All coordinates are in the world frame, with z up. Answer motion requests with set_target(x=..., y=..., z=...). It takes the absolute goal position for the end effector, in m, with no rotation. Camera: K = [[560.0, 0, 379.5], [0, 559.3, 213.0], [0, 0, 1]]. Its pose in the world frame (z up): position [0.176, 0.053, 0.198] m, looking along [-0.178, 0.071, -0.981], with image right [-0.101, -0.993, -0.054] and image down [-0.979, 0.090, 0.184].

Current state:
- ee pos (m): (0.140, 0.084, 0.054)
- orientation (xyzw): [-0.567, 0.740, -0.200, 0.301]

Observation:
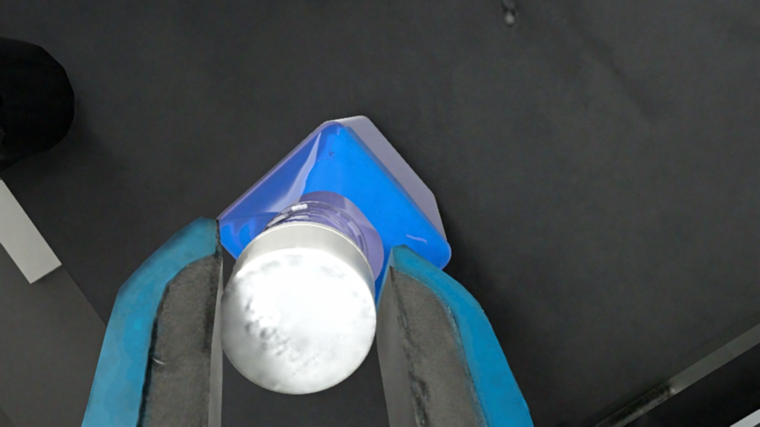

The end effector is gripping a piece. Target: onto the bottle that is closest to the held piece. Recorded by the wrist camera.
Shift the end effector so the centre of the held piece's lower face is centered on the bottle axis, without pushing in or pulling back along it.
set_target(x=0.141, y=0.088, z=0.054)
